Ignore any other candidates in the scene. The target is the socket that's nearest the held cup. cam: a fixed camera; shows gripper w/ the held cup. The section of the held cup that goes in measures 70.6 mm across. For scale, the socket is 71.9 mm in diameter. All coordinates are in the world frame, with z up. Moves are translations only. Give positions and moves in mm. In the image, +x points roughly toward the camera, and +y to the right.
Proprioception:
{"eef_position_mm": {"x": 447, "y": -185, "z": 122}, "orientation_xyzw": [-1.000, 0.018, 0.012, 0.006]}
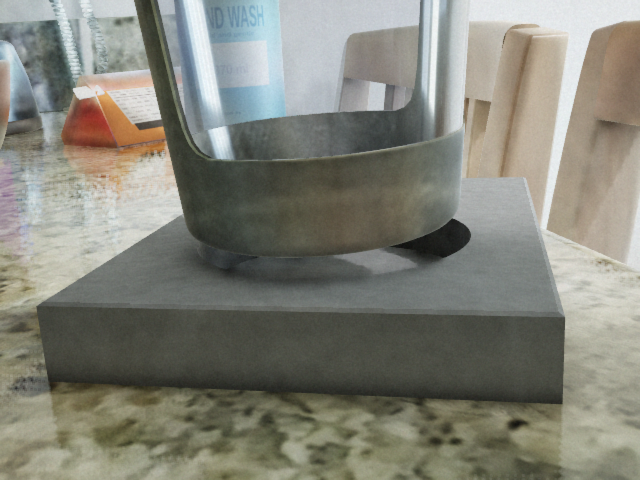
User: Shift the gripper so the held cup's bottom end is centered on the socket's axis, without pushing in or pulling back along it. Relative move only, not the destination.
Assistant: {"x": -7, "y": 3, "z": 0}
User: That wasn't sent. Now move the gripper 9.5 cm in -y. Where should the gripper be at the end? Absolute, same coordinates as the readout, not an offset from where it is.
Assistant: {"x": 447, "y": -280, "z": 122}
